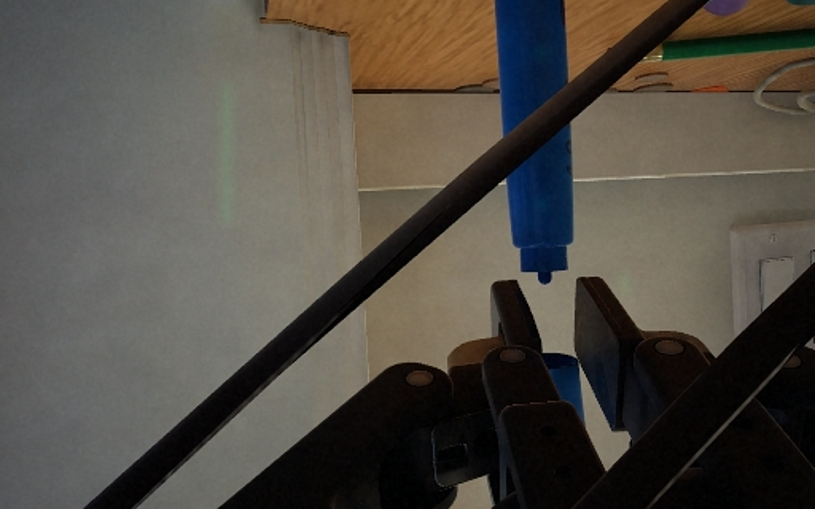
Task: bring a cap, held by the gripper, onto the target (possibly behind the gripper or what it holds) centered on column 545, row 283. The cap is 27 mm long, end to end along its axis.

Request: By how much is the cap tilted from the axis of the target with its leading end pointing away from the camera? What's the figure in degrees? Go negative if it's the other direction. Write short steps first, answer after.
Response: Leading end at (549, 359)
10 mm back along its center line: (550, 397)
If it were straight, that would be at (551, 398)
The difference has a component of 0.9 px farther from the camera
At about 0.99 px/mm, that's 0.9 / 0.99 = 0.9 mm
Its rear end leans asin(0.9 / 10) = 5° that way, so its leading end points closer to the camera
So: -5

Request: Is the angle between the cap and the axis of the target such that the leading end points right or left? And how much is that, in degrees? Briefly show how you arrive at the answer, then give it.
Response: Leading end at (549, 359)
10 mm back along its center line: (550, 397)
If it were straight, that would be at (551, 398)
The difference has a component of 1.0 px left
At about 4.01 px/mm, that's 1.0 / 4.01 = 0.2 mm
Its rear end leans asin(0.2 / 10) = 1° that way, so its leading end points right
So: 1° right
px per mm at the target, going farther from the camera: 0.3
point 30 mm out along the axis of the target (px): (551, 395)
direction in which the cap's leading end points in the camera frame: [-0.05, -0.99, -0.12]
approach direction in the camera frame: [-0.06, -1.00, -0.02]

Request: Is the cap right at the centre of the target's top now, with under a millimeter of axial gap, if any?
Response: no
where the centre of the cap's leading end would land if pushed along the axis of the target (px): (545, 286)
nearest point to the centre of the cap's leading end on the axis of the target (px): (549, 353)
